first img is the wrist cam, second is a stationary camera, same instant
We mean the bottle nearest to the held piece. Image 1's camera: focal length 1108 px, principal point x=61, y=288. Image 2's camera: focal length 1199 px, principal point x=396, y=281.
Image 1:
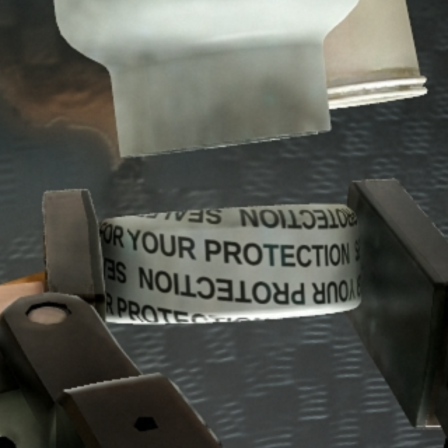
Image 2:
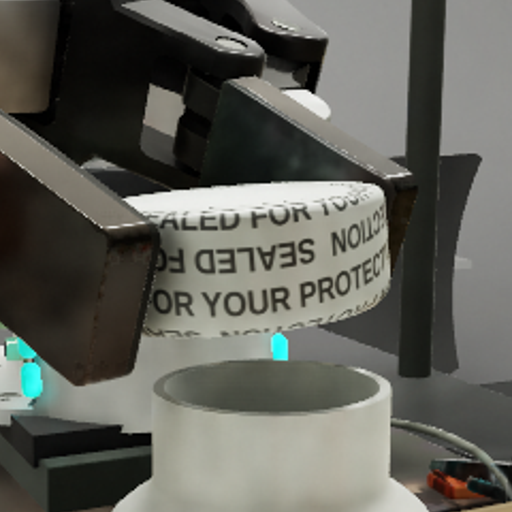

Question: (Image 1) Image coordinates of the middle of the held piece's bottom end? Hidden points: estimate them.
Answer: x=221, y=212
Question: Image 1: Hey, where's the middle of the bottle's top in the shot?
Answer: x=224, y=145
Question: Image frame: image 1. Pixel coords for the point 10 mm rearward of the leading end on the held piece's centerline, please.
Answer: x=225, y=279
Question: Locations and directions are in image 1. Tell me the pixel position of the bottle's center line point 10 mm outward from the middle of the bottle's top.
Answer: x=231, y=210
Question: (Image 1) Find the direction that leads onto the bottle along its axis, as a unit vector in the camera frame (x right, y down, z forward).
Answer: [-0.12, -0.99, -0.09]
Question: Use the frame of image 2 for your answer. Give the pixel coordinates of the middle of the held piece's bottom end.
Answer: x=244, y=309
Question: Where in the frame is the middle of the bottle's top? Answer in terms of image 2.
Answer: x=272, y=383
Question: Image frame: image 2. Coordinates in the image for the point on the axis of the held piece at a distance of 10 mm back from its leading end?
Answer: x=238, y=235
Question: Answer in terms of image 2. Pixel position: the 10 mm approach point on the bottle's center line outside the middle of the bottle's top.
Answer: x=273, y=311
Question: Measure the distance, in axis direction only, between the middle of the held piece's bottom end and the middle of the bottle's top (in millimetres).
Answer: 10.1
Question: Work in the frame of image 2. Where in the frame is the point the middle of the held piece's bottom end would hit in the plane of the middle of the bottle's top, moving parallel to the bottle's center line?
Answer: x=244, y=382
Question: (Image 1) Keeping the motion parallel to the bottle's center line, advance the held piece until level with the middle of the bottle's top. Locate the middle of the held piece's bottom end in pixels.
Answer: x=214, y=145
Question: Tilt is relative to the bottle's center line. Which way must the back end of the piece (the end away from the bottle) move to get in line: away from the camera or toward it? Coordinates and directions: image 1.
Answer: Away from the camera
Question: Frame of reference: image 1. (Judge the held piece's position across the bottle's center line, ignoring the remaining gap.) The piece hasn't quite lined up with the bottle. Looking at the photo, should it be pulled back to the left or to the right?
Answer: It should be pulled back to the right.
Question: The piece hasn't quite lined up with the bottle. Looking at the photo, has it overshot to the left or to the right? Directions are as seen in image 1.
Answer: It has overshot to the left.
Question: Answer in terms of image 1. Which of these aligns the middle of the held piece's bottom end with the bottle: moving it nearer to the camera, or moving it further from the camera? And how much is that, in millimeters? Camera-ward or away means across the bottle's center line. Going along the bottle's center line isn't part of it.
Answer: 3.7 mm further
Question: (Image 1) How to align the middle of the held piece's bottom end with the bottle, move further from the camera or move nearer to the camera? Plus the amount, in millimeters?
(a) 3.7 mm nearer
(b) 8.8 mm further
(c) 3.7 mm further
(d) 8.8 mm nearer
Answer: c
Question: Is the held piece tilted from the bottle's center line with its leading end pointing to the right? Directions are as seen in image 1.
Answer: Yes
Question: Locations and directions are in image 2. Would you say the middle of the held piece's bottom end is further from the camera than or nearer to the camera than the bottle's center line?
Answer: Further
